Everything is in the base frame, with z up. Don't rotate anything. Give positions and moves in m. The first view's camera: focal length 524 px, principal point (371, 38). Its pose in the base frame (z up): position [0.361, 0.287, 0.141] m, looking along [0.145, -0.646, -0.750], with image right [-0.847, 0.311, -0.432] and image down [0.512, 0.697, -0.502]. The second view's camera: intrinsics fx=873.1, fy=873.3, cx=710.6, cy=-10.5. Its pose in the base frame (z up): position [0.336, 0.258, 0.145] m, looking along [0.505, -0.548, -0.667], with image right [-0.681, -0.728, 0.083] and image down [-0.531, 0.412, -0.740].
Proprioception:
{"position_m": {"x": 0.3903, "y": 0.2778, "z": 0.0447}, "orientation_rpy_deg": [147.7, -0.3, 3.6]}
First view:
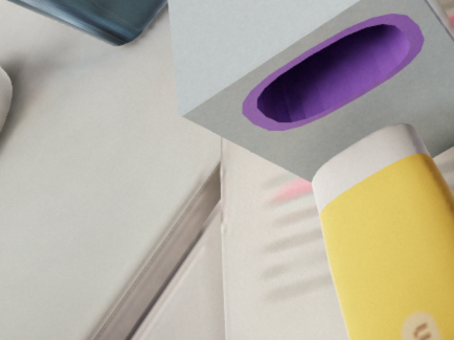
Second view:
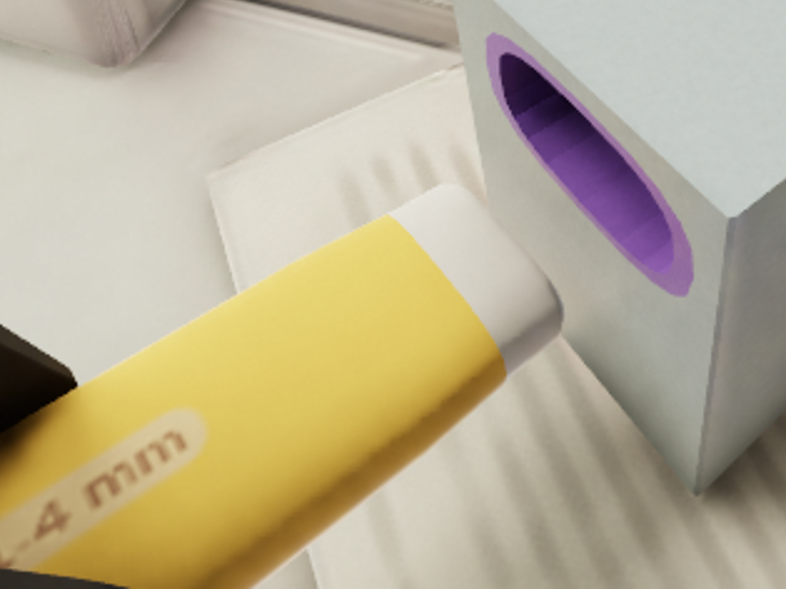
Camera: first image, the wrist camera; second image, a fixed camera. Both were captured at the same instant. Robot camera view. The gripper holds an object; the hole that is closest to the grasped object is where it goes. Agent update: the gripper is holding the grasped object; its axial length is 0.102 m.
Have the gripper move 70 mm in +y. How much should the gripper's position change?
{"x": 0.0000, "y": 0.0700, "z": 0.0000}
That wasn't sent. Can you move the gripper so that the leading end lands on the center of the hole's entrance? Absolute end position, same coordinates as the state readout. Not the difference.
{"x": 0.3847, "y": 0.2702, "z": 0.0632}
